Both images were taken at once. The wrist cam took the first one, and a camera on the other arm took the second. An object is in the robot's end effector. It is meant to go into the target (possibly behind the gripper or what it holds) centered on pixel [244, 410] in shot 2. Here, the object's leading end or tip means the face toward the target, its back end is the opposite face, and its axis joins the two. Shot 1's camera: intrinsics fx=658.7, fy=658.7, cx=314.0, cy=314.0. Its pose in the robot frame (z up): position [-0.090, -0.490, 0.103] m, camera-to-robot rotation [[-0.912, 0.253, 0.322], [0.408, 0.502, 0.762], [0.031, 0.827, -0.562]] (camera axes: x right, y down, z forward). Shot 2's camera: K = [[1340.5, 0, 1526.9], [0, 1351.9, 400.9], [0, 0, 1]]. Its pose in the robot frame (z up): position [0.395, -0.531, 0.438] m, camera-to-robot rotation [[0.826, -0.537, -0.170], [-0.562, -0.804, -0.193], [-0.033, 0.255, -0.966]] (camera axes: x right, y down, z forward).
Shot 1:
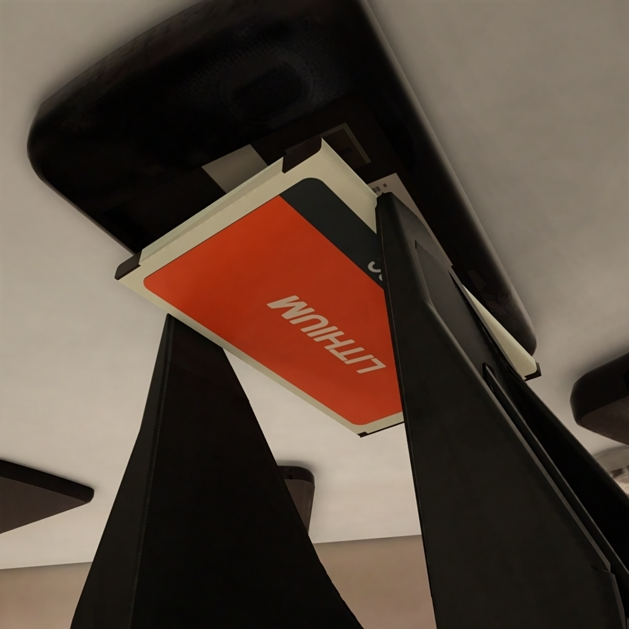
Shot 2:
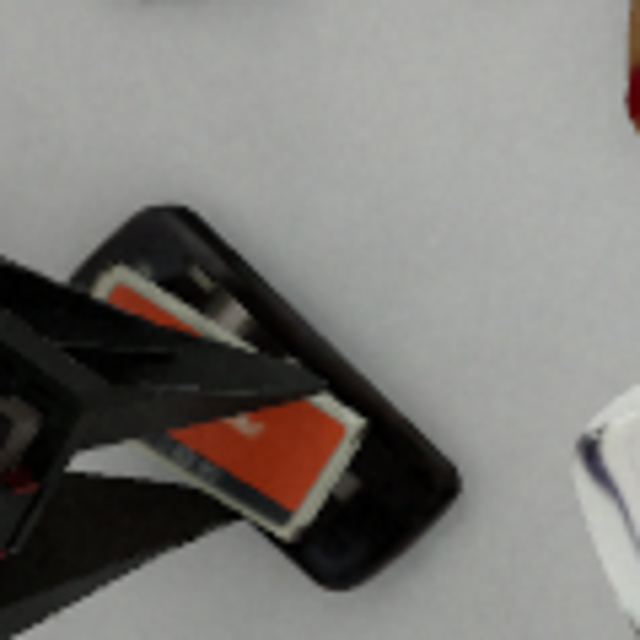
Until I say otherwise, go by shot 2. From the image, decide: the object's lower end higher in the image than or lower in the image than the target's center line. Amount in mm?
4.8 mm higher
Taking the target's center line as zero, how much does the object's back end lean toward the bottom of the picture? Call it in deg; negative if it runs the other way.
4
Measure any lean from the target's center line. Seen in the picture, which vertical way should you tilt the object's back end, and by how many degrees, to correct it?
Up, 4°
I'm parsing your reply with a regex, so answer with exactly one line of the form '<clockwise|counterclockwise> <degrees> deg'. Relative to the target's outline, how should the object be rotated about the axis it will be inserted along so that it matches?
clockwise 10 deg
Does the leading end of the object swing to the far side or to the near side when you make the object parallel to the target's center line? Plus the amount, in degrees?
3° to the near side
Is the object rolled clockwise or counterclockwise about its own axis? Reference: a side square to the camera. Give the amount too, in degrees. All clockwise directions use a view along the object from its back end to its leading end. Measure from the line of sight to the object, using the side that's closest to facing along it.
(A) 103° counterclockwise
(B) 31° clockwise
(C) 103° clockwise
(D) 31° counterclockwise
D
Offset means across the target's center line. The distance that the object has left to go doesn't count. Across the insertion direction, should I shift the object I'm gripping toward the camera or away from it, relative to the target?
I should shift it toward the camera.
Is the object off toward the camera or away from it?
away
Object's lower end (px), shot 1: (345, 318)
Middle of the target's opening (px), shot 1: (331, 282)
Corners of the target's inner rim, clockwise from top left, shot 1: (98, 212), (360, 89), (506, 334), (314, 389)
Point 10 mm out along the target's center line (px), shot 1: (333, 318)
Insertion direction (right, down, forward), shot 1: [-0.03, -0.83, 0.56]
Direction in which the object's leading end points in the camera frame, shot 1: [0.03, -0.79, 0.62]
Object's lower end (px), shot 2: (210, 403)
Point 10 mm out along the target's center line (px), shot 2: (215, 417)
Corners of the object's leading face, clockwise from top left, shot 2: (116, 258), (373, 423), (298, 539), (45, 383)
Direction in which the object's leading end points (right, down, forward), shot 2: [-0.04, -0.31, 0.95]
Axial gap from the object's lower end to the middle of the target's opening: 6.9 mm
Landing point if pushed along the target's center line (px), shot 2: (230, 398)
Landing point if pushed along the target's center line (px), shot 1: (343, 293)
